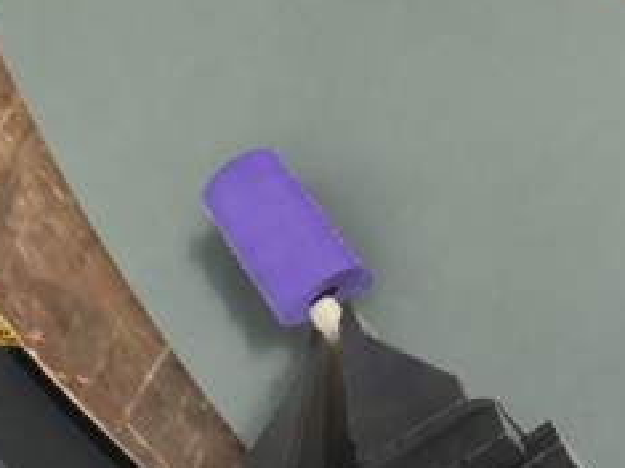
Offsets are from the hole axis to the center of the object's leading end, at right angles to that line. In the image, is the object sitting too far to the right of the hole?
No

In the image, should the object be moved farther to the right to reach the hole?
Yes
